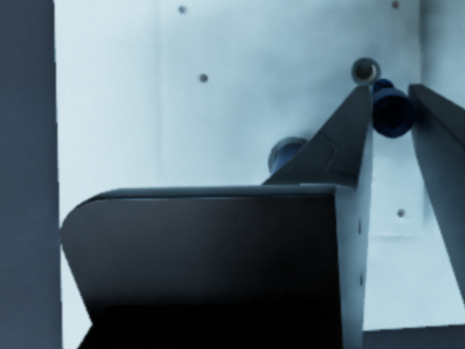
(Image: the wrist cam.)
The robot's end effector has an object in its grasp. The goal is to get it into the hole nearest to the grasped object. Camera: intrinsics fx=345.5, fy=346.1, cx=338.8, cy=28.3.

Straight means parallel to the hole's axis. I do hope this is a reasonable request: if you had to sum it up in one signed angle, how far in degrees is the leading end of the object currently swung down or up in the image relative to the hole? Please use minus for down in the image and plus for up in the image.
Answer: +6°
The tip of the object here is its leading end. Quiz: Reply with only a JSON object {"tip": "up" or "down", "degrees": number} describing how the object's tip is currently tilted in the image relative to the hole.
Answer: {"tip": "up", "degrees": 6}
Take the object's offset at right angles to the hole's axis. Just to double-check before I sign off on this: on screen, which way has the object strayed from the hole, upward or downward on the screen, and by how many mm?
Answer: Downward, 3.4 mm
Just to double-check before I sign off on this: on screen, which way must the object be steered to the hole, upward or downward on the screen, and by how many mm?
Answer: Upward, 3.4 mm
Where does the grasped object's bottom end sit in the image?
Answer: (382, 89)
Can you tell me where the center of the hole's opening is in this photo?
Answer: (366, 72)
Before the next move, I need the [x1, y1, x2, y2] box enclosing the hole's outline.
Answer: [355, 62, 376, 82]
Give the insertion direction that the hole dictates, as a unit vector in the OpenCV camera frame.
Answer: [-0.05, 0.00, 1.00]
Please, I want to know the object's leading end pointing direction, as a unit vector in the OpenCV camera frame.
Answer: [0.03, -0.10, 0.99]
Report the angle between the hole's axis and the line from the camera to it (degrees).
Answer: 10
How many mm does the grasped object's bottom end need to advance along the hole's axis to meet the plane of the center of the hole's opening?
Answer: Unclear from nearly end-on: probably 17 to 33 mm. A side view would settle it.
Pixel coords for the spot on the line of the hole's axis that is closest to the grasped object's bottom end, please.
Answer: (373, 80)
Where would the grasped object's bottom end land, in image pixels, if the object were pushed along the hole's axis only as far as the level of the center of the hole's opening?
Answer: (373, 80)
